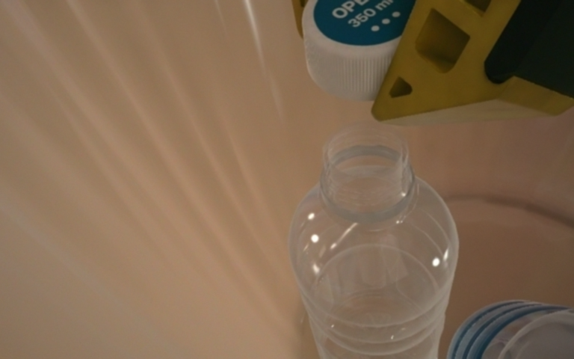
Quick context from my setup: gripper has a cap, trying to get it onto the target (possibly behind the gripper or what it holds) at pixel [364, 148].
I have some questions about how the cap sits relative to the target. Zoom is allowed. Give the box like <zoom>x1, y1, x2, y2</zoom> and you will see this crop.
<zoom>240, 0, 550, 310</zoom>
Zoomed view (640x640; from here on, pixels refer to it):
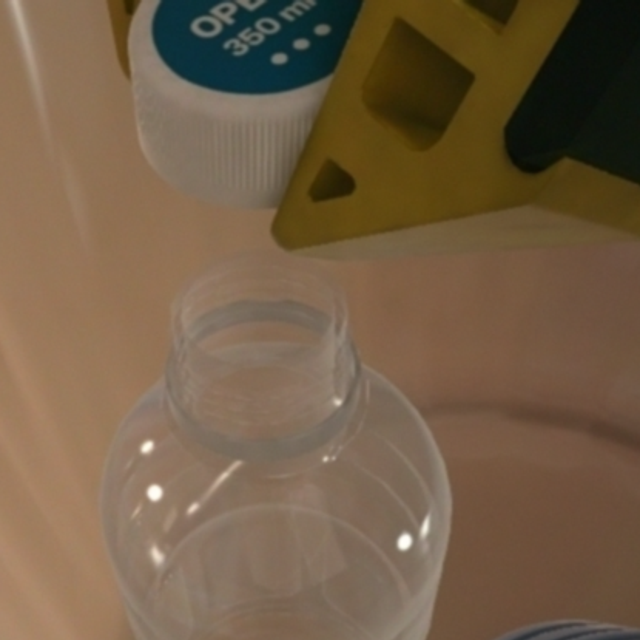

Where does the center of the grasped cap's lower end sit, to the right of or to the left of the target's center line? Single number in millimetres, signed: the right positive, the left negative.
1.8

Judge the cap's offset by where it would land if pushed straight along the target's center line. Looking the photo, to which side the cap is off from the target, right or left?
Right

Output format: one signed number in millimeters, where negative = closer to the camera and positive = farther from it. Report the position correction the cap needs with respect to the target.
-2.6

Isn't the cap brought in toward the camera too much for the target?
No

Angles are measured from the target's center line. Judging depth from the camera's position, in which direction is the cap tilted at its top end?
Toward the camera's position

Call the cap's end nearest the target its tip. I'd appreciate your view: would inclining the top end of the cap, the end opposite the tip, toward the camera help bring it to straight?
No

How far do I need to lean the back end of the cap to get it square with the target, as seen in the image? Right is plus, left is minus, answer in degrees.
-2.0°
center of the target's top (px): (257, 307)
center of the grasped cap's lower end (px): (260, 117)
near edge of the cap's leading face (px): (265, 210)
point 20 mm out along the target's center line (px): (250, 200)
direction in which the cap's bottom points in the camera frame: [0.14, 0.53, 0.83]
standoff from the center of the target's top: 30.8 mm
